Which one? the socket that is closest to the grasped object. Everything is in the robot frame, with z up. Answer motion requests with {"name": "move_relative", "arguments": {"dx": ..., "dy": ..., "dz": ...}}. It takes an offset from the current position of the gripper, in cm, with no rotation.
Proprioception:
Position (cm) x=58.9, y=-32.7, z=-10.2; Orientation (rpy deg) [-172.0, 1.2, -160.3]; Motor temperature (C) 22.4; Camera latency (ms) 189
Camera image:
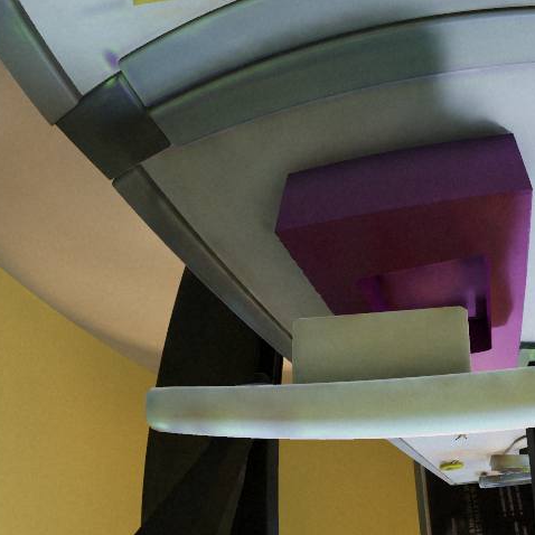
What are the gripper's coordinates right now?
x=58.9, y=-32.7, z=-10.2
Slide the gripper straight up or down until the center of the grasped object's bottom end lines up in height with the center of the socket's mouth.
{"name": "move_relative", "arguments": {"dx": 0.0, "dy": 0.0, "dz": -1.6}}
